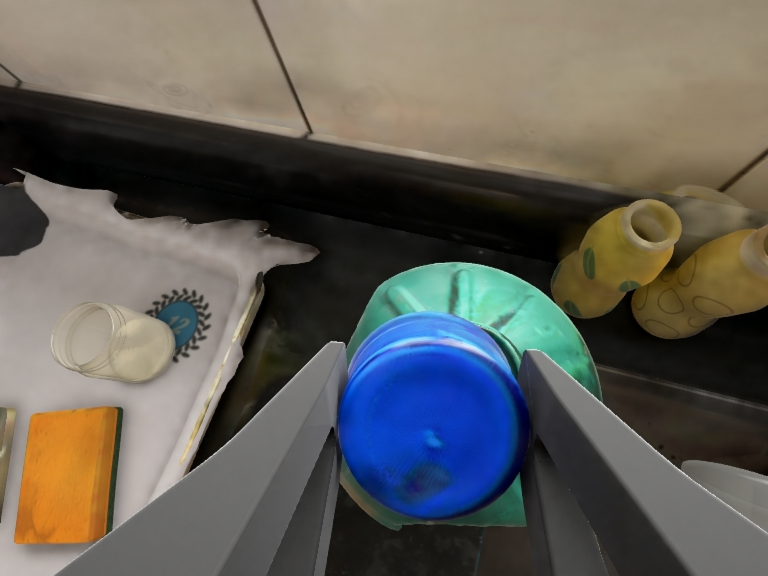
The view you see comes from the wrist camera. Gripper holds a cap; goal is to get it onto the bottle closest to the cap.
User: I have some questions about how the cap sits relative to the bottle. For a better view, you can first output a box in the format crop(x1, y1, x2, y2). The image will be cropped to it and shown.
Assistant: crop(290, 256, 610, 576)
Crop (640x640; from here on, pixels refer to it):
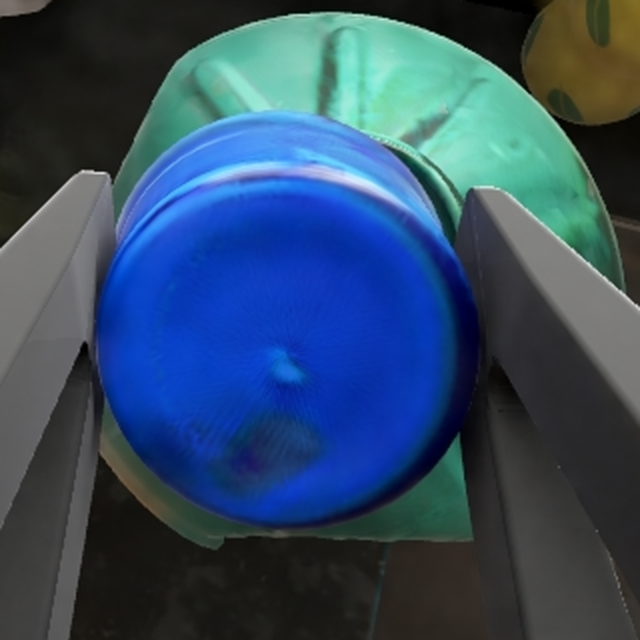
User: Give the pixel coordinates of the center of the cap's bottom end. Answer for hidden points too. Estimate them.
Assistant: x=276, y=271
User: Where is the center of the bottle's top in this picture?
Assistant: x=353, y=248
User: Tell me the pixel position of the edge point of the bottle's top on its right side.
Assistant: x=475, y=247
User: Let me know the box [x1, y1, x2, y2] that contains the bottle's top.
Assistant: [236, 134, 473, 372]
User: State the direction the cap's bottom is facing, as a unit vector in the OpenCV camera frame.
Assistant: [0.06, -0.10, 0.99]
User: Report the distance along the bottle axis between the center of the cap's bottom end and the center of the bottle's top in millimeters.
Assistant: Unclear when looking along the axis: about 1 to 12 mm. A look from the side would help.
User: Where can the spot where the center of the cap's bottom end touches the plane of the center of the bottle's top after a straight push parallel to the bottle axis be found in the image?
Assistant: x=277, y=276
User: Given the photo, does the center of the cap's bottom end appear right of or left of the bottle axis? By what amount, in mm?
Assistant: Left, 8.8 mm
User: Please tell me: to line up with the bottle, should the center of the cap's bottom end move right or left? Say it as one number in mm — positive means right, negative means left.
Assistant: 8.8
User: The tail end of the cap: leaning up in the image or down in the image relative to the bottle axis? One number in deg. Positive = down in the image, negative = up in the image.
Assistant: 23
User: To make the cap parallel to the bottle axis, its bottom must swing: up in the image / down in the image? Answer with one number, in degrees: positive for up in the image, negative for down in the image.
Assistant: -23
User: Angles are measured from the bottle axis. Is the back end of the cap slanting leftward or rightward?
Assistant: It slants rightward.
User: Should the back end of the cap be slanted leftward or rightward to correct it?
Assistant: It should be slanted leftward.
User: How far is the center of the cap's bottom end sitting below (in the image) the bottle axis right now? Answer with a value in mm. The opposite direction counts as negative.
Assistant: 3.1
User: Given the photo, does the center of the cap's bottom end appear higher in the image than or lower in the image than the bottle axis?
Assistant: Lower
